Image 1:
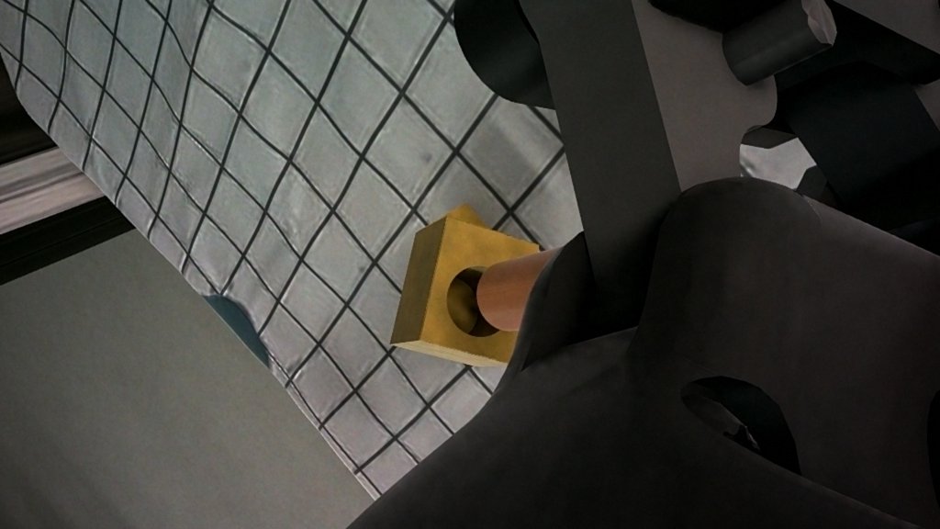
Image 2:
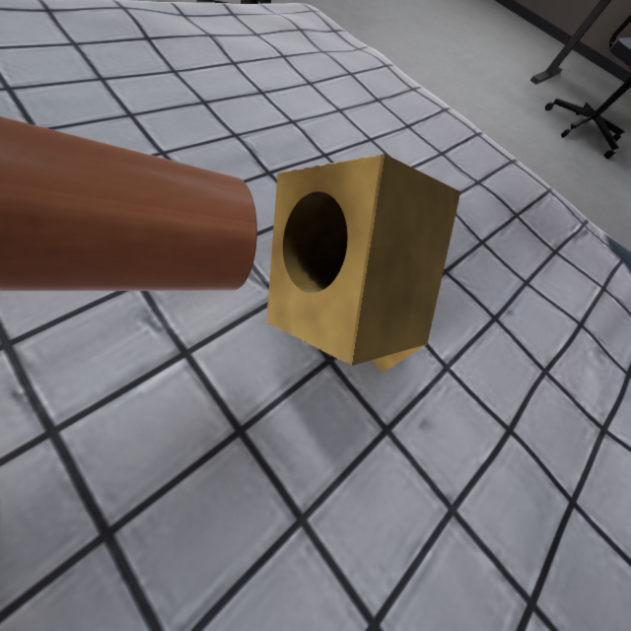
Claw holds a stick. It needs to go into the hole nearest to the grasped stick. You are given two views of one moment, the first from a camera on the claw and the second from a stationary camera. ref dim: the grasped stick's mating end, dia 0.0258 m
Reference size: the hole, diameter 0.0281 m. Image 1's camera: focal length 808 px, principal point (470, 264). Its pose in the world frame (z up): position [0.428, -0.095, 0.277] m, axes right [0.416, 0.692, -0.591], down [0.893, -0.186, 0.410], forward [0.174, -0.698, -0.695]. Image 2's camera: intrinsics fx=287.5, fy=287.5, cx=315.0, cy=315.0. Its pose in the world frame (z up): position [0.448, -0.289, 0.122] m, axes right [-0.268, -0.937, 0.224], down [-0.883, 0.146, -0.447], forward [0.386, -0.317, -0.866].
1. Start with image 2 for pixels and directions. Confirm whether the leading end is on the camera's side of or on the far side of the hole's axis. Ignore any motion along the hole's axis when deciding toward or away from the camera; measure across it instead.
Far side
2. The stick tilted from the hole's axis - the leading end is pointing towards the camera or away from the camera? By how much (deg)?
3° towards
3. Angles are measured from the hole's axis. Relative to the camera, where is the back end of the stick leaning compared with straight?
Away from the camera
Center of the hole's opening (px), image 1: (480, 301)
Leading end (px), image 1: (507, 296)
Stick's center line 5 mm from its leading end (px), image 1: (514, 295)
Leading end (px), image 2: (233, 236)
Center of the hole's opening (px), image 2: (311, 243)
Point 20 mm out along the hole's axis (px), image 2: (248, 236)
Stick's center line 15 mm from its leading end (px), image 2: (163, 227)
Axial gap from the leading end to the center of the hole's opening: 23 mm
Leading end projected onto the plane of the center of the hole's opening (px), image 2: (307, 244)
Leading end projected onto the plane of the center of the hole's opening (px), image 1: (483, 301)
